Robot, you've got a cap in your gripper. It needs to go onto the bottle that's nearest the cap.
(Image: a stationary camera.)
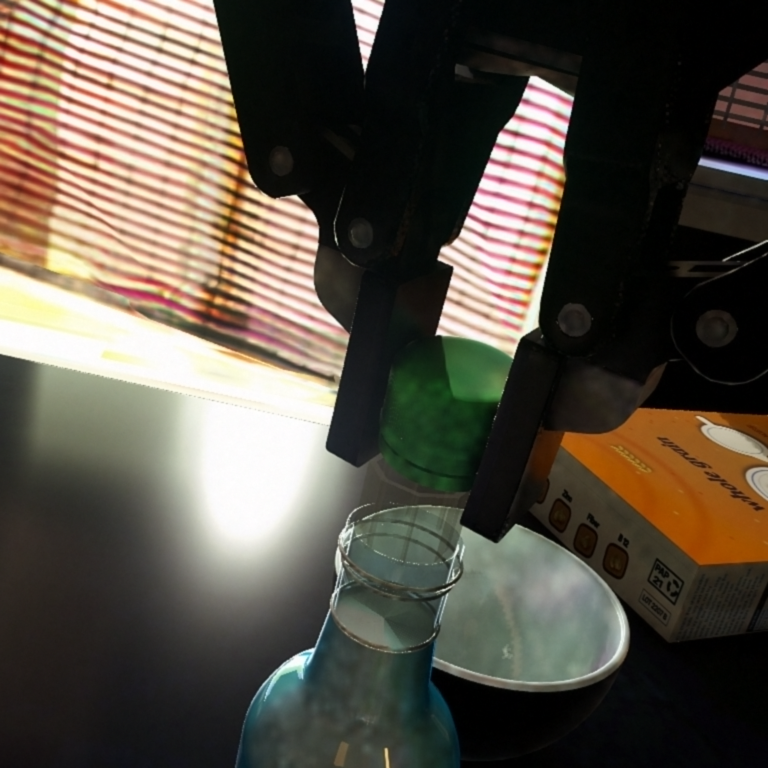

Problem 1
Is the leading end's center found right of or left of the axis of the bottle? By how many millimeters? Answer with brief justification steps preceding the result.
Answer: Leading end at (442, 449), bottle at (421, 472)
Gap along the axis ≈ 5.6 mm
Pushed straight on, it lands at (435, 475)
Its miss has a component of 14.4 px right
Scale that way ≈ 5.19 px/mm
Offset = 14.4 / 5.19 = 2.8 mm
Final answer: 2.8 mm right
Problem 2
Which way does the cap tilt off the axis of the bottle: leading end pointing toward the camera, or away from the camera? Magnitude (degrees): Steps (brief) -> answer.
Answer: If it were straight, the cap would be seen about 68° from end-on
It's seen about 54° from end-on
Its top leans 68 - 54 = 14° toward the camera, so its leading end points away from the camera
Final answer: 14° away
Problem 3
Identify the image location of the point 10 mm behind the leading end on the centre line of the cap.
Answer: (453, 406)
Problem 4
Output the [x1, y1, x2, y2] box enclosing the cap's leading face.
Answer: [378, 412, 506, 492]
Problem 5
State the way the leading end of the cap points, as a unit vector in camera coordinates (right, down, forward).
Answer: [-0.16, 0.84, 0.53]
